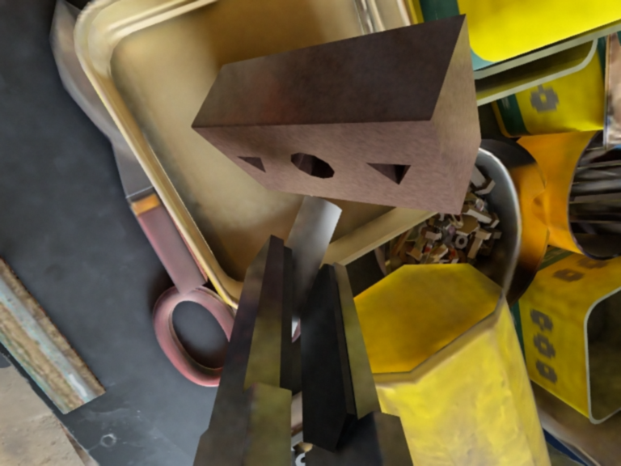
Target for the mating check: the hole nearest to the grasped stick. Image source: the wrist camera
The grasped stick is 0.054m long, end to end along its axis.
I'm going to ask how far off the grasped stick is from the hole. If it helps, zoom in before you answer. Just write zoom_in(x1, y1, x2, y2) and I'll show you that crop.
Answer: zoom_in(210, 110, 440, 340)
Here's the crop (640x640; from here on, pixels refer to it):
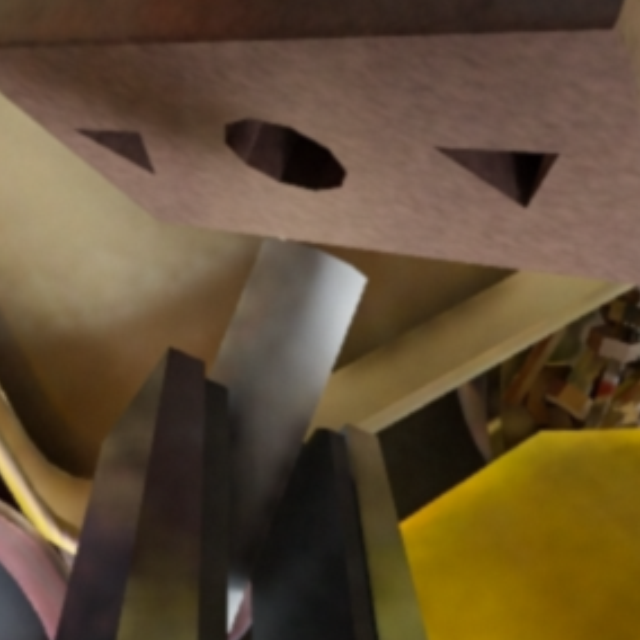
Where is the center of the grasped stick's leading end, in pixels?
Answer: (314, 262)
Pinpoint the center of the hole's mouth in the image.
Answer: (284, 156)
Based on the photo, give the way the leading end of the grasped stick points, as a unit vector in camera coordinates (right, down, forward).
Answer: [0.37, -0.92, 0.13]
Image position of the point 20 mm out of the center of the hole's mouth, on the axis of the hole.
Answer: (218, 316)
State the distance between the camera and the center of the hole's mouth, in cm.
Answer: 10.2 cm
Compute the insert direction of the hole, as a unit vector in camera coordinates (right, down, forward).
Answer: [0.36, -0.91, 0.22]
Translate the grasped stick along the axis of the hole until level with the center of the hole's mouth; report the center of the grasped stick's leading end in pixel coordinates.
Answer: (347, 178)
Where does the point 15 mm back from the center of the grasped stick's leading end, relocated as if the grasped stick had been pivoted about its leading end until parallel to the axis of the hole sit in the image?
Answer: (264, 388)
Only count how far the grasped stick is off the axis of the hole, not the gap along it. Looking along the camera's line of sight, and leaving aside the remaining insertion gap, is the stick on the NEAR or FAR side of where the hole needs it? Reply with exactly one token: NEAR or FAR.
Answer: NEAR
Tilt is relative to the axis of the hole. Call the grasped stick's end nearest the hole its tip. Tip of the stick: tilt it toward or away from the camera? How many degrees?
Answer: Away, 5°
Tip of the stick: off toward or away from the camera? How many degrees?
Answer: Toward, 5°
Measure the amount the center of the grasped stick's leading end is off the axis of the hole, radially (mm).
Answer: 8
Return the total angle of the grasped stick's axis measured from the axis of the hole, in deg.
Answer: 5
